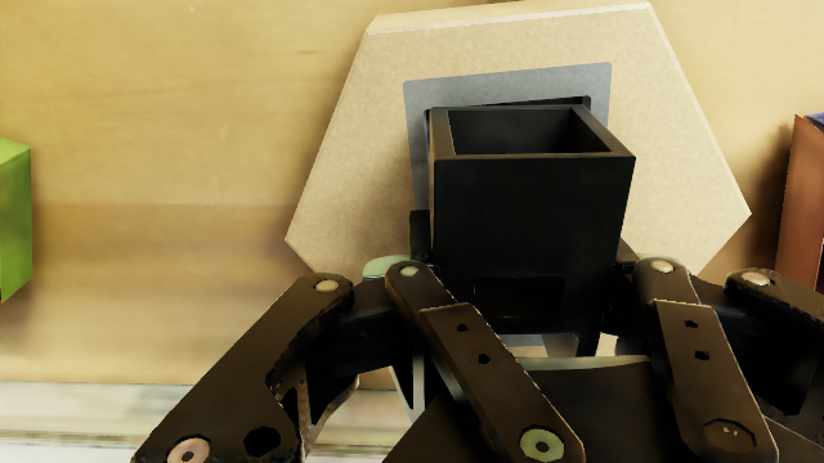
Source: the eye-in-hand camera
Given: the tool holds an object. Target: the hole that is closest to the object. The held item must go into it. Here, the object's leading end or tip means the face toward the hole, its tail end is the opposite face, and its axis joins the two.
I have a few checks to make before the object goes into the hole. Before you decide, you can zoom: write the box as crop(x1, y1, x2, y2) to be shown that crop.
crop(270, 10, 710, 450)
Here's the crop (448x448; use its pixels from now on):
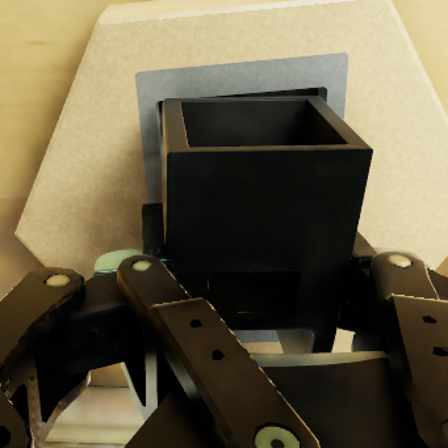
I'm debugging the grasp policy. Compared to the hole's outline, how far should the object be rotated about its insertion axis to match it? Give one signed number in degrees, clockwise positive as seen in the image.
-5°
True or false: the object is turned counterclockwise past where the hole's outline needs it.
False
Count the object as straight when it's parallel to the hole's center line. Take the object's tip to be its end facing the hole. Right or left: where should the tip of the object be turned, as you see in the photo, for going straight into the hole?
right
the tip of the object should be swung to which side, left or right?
right
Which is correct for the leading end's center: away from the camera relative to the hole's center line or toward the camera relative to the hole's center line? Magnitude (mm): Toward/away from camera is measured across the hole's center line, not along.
toward, 2.5 mm
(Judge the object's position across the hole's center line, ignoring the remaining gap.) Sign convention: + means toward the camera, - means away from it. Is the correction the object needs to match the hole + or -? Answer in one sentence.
The correction is -.
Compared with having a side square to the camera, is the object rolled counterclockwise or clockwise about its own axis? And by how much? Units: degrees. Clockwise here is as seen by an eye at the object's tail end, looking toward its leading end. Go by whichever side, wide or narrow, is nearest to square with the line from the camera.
clockwise, 18°
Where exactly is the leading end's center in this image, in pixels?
(232, 222)
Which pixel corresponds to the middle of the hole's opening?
(242, 222)
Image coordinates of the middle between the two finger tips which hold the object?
(232, 228)
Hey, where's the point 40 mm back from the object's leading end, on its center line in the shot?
(254, 296)
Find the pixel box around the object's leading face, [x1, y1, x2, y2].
[160, 95, 321, 323]
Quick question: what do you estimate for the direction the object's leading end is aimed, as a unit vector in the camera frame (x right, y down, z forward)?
[-0.01, -0.48, 0.88]
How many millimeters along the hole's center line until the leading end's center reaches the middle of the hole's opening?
3.2 mm
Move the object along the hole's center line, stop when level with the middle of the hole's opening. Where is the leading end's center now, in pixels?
(231, 217)
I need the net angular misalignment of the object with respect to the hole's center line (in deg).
4°
